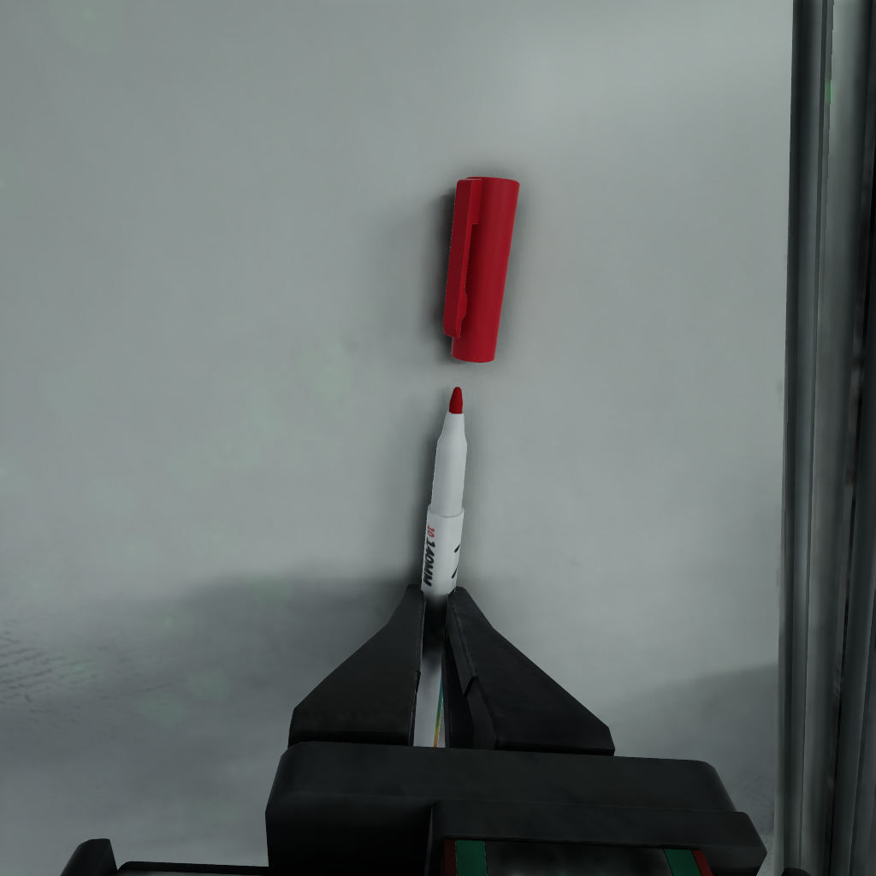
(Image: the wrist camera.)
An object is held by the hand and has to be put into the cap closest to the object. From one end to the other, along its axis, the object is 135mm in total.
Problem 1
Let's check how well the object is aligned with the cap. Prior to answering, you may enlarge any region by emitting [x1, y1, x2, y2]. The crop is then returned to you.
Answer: [390, 310, 550, 470]
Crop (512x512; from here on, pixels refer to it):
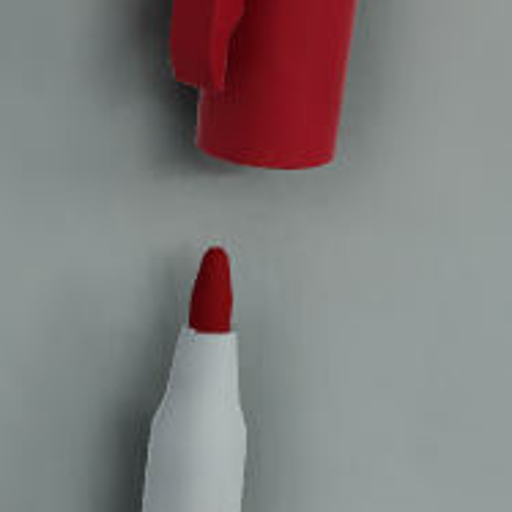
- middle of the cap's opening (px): [264, 151]
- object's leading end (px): [216, 246]
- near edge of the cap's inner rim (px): [264, 166]
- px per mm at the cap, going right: 12.8
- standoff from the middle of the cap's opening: 8 mm
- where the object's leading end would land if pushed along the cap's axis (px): [226, 152]
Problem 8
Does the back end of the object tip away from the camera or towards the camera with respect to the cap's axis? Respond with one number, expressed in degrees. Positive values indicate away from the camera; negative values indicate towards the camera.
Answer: -1
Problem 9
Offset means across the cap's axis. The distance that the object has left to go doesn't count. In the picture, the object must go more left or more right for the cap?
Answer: More right
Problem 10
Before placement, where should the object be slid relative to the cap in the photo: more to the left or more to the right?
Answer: It should be slid more to the right.
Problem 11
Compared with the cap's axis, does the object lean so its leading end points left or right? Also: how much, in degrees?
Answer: 0°
